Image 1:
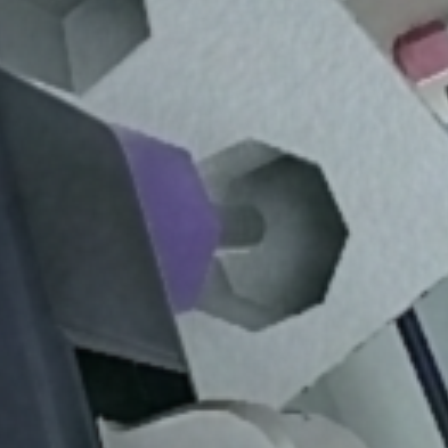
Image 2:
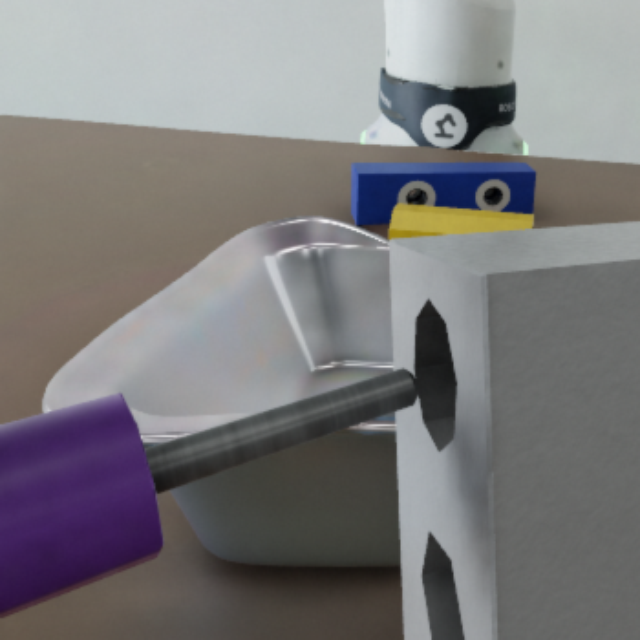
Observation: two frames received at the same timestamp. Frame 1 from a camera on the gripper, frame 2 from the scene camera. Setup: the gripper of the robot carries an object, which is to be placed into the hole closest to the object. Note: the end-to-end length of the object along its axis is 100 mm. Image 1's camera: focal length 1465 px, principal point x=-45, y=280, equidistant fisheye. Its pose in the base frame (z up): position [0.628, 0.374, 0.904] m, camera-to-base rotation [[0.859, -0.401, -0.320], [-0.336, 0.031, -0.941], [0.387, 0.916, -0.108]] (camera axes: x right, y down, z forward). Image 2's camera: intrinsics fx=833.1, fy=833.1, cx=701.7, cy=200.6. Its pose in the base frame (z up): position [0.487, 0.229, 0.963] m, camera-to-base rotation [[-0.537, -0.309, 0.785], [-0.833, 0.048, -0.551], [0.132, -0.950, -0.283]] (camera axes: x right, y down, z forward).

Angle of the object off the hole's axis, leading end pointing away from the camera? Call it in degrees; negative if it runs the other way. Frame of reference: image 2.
7

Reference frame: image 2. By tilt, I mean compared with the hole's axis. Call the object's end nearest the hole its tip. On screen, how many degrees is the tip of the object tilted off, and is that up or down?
9°, up

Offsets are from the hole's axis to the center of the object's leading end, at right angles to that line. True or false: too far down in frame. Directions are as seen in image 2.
True

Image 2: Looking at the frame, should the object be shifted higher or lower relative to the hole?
Higher

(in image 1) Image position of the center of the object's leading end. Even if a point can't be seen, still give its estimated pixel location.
x=244, y=227

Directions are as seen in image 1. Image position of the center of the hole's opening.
x=252, y=235

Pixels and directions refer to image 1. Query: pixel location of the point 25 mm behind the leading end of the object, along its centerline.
x=164, y=230

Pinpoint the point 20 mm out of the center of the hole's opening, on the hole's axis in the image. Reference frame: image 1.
x=227, y=235

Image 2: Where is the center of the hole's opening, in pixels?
x=433, y=375

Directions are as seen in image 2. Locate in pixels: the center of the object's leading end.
x=412, y=385

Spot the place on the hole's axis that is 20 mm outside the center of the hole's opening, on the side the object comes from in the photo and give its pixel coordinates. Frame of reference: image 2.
x=294, y=397

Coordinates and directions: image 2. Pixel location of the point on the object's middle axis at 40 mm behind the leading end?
x=102, y=487

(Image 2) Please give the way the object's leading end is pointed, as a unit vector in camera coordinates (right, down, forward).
[0.72, -0.17, 0.67]

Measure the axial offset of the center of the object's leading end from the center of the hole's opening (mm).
3 mm

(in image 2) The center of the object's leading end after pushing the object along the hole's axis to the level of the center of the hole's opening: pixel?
x=433, y=381

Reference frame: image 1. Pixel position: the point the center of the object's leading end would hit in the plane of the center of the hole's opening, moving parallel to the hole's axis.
x=248, y=227
